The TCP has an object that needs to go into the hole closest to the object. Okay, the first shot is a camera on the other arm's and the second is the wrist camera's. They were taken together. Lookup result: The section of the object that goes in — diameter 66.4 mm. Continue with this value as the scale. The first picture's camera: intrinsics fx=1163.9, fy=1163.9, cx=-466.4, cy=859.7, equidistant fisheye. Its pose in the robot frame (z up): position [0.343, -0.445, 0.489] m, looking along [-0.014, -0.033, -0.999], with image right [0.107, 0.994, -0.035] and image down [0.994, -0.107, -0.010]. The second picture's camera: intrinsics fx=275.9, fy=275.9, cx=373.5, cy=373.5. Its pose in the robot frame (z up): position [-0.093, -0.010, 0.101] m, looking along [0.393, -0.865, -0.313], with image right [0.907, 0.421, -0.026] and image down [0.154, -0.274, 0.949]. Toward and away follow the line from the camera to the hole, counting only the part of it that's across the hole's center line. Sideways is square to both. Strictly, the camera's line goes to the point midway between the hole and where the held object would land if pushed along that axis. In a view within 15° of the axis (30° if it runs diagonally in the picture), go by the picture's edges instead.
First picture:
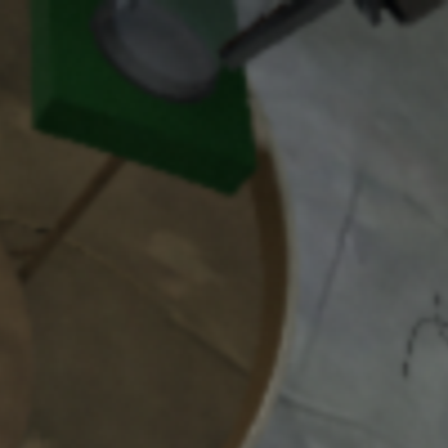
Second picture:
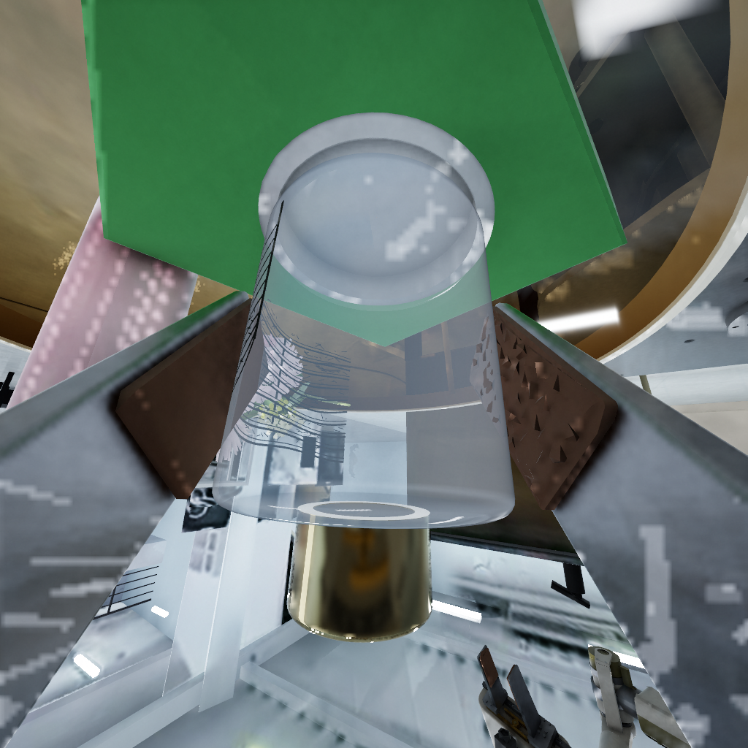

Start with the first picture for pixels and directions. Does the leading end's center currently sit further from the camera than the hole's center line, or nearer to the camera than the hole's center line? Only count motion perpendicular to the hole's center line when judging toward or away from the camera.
further
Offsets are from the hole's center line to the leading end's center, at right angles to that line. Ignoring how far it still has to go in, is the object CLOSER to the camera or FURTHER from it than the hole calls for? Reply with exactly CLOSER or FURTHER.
FURTHER
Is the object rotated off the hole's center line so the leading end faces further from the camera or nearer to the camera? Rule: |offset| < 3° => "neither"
neither
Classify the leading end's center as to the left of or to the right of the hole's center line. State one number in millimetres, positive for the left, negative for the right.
-1.5
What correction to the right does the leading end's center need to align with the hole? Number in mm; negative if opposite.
-1.5
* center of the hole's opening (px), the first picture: (155, 48)
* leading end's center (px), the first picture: (165, 39)
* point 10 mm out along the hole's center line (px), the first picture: (162, 38)
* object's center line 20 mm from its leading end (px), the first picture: (180, 17)
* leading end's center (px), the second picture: (375, 256)
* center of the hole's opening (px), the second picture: (375, 245)
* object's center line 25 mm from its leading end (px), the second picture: (372, 323)
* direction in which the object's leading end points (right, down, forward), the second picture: [0.04, -0.94, 0.33]
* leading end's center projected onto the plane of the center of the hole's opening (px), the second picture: (375, 236)
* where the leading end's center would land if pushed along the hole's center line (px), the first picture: (160, 47)
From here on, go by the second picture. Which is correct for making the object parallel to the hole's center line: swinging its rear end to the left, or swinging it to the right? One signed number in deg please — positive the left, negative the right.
-1
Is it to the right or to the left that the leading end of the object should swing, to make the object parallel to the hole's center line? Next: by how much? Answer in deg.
1° left
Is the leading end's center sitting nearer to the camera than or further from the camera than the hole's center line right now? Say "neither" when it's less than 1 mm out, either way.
nearer
